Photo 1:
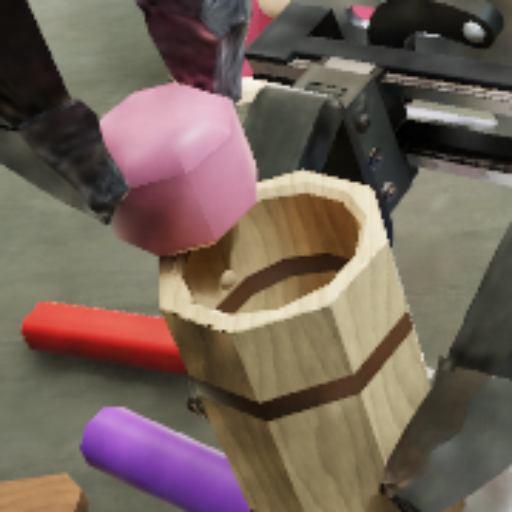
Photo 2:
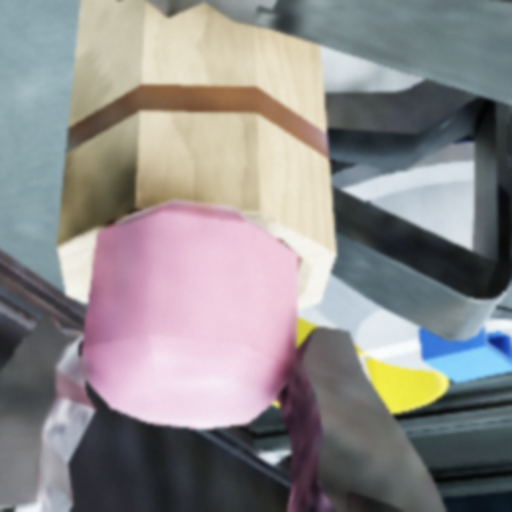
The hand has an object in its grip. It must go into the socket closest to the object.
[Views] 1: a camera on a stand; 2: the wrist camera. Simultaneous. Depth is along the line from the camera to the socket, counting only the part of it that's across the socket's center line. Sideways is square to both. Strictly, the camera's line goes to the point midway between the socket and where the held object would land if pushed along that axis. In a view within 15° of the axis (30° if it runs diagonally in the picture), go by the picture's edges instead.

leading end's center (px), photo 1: (195, 217)
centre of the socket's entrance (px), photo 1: (270, 245)
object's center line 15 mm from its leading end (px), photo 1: (169, 158)
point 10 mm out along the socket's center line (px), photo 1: (254, 203)
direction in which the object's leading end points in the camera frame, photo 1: [0.21, 0.78, 0.59]
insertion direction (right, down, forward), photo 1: [0.21, 0.82, 0.53]
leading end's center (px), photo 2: (195, 232)
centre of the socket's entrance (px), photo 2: (193, 276)
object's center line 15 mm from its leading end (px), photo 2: (187, 333)
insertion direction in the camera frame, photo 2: [0.04, -0.84, 0.54]
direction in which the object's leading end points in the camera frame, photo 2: [0.10, -0.86, 0.50]
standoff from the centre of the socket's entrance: 2.0 mm
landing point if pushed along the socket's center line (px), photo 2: (195, 219)
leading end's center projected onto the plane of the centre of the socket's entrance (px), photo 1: (198, 225)

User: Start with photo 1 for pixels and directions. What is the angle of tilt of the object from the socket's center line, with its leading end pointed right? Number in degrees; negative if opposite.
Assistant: 1.2

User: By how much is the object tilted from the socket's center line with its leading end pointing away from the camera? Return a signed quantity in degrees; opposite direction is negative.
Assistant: 4.1

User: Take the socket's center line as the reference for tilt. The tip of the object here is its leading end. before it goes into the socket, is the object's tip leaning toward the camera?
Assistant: no

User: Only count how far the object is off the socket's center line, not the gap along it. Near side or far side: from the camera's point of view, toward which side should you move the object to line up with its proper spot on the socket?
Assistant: Near side

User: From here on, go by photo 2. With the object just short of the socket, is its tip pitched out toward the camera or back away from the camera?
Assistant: Out toward the camera

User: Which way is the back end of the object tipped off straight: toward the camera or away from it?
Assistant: The back end is tipped away from the camera.

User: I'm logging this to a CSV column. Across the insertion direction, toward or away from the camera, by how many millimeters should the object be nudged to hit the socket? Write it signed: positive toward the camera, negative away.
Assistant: -18.4

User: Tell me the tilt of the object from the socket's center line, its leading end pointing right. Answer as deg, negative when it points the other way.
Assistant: 3.5
